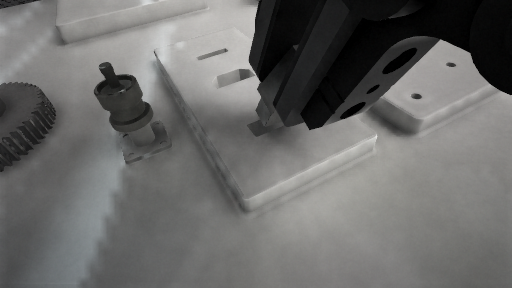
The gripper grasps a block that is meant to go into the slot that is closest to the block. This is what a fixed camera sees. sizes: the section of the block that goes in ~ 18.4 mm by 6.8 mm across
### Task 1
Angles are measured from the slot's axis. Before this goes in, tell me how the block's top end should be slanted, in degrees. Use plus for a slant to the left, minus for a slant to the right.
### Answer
+19.8°
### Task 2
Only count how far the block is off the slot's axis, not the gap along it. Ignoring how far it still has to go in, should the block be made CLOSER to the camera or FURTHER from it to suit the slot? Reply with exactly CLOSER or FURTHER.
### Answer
FURTHER
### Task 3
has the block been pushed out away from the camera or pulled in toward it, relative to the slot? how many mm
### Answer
pulled in toward the camera, 2.6 mm
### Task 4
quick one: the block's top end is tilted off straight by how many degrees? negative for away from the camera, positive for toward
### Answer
+16.9°
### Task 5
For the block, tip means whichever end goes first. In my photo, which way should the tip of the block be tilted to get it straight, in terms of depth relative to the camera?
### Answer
Toward the camera
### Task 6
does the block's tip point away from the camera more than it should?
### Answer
yes
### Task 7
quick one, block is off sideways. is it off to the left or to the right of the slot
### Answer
to the right
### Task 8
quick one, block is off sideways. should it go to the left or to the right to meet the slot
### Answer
to the left
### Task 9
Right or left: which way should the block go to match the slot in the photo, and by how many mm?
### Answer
Left, 3.0 mm
